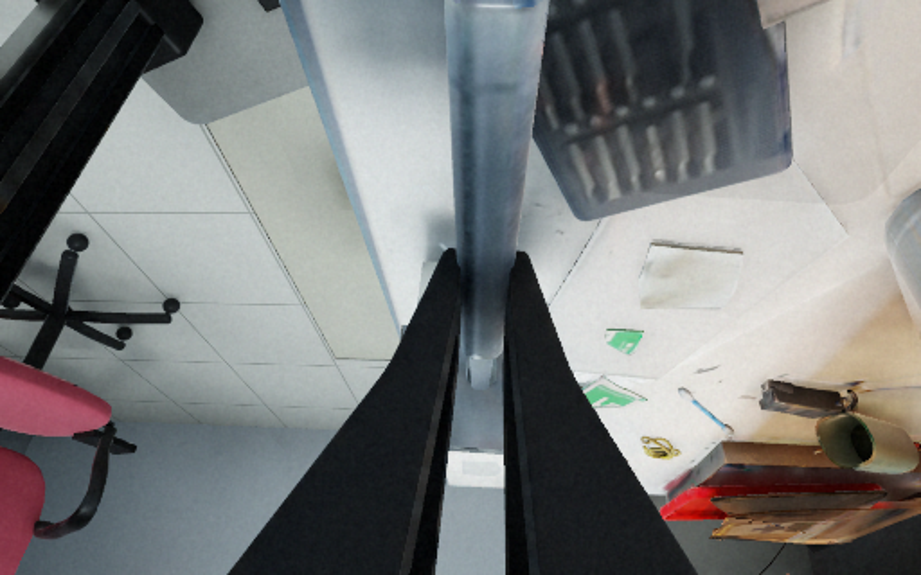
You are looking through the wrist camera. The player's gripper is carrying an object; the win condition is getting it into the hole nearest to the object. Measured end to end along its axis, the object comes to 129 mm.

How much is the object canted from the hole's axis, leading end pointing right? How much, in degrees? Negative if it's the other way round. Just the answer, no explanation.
-1.6

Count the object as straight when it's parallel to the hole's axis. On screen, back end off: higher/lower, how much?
Higher, 9.7°

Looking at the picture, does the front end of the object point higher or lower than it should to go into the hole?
lower

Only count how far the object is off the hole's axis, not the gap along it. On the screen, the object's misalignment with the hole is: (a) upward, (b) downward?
(b) downward

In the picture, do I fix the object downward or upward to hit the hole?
Fix it upward in the picture.

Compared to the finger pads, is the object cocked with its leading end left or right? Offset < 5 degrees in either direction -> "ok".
ok
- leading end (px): [480, 382]
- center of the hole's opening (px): [481, 369]
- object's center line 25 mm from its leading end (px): [481, 351]
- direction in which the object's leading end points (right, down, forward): [0.02, 0.47, 0.88]

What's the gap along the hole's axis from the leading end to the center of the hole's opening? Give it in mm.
Can't tell exactly when looking along the axis: about 0 to 17 mm. A look from the side would settle it.
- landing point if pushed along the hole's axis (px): [480, 388]
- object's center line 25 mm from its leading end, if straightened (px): [479, 366]
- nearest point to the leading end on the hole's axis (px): [481, 362]
